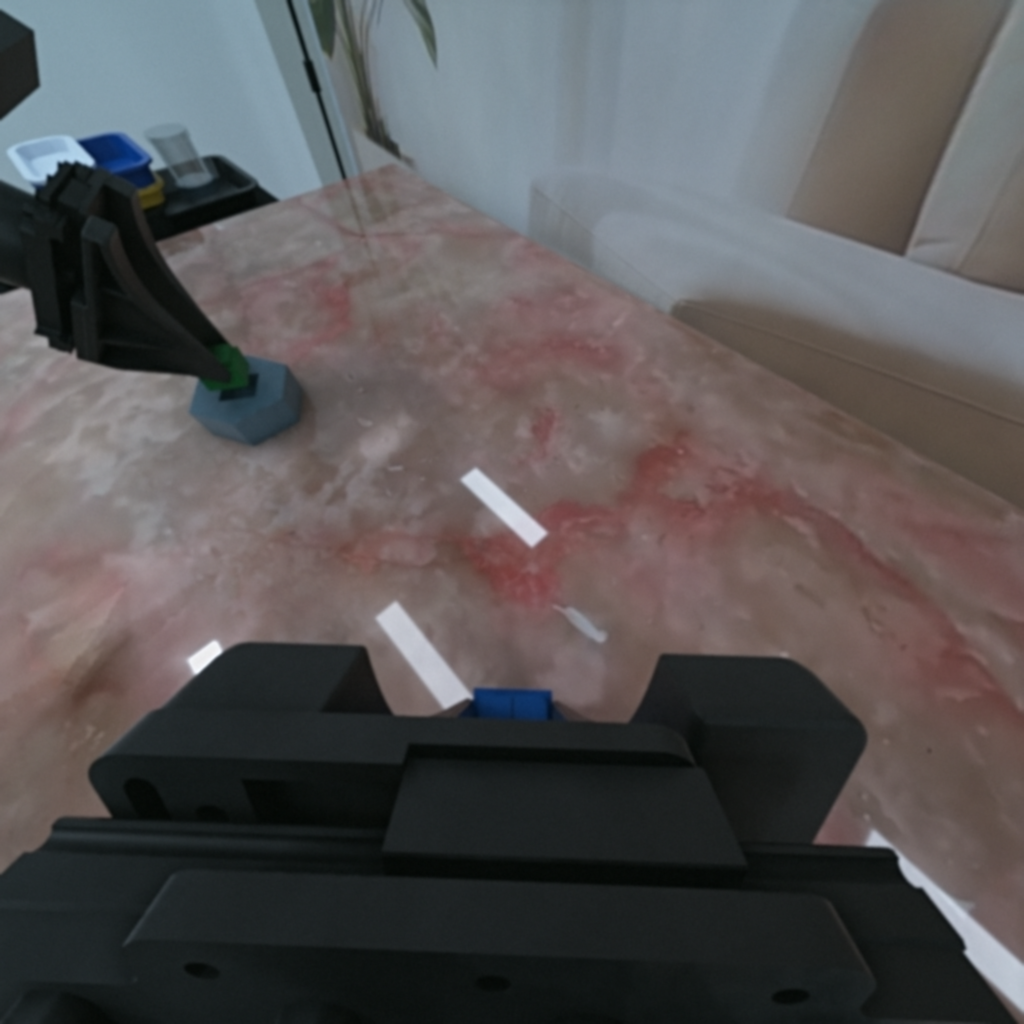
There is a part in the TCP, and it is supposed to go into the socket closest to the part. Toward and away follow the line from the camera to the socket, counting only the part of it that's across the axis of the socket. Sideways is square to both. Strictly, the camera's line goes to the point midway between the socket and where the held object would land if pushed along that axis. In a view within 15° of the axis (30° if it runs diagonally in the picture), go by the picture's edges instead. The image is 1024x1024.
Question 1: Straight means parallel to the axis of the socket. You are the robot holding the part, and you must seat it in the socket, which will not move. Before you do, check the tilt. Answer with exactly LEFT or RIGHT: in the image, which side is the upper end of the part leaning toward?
RIGHT
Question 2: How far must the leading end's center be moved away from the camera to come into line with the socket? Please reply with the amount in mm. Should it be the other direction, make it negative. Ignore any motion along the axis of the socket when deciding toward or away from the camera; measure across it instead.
-3.5
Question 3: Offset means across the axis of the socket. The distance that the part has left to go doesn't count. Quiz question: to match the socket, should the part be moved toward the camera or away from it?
Toward it
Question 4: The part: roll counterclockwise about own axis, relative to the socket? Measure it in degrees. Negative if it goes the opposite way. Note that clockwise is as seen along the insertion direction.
4
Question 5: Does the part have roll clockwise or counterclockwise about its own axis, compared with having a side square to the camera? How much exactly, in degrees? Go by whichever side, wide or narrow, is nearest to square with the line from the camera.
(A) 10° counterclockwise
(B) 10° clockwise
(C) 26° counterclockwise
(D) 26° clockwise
D
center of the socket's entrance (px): [239, 386]
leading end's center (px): [230, 377]
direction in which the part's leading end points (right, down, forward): [-0.05, 0.49, 0.87]
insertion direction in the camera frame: [0.00, 0.47, 0.88]
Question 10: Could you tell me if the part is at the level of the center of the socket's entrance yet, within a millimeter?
no
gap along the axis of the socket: 9.7 mm
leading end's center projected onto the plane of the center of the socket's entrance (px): [237, 385]
